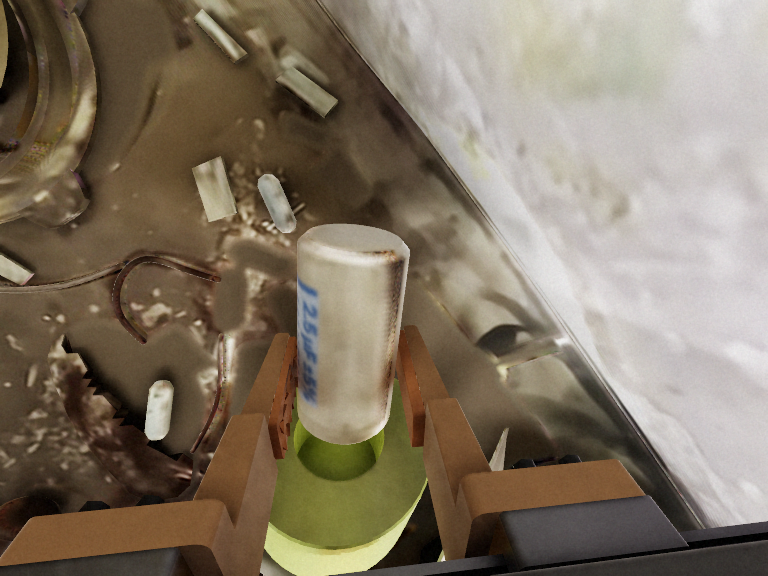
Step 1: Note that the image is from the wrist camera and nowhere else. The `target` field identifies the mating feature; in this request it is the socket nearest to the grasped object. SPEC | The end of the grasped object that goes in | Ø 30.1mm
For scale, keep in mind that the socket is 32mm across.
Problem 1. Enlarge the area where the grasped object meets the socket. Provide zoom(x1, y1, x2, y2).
zoom(80, 120, 510, 550)
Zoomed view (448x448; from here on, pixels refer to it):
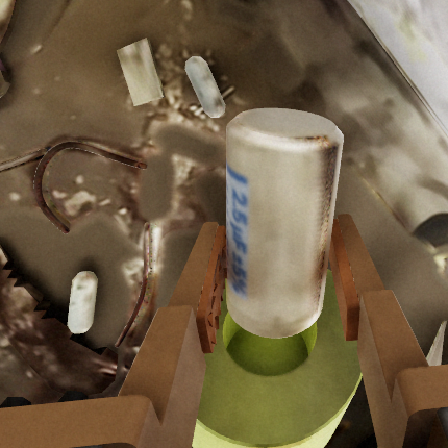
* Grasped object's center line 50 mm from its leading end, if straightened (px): (290, 181)

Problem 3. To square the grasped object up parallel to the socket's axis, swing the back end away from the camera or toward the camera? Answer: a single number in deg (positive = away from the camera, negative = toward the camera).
-15

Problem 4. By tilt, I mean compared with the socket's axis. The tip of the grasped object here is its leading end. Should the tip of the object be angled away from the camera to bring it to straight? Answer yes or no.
yes
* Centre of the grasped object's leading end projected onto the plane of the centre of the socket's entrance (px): (272, 327)
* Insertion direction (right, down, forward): [-0.14, 0.77, 0.62]
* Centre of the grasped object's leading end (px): (275, 301)
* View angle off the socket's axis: 28°
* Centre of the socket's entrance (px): (270, 326)
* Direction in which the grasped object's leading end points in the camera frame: [-0.12, 0.90, 0.41]
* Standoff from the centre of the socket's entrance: 16.3 mm
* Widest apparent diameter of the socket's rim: 94 px
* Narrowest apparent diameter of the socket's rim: 89 px
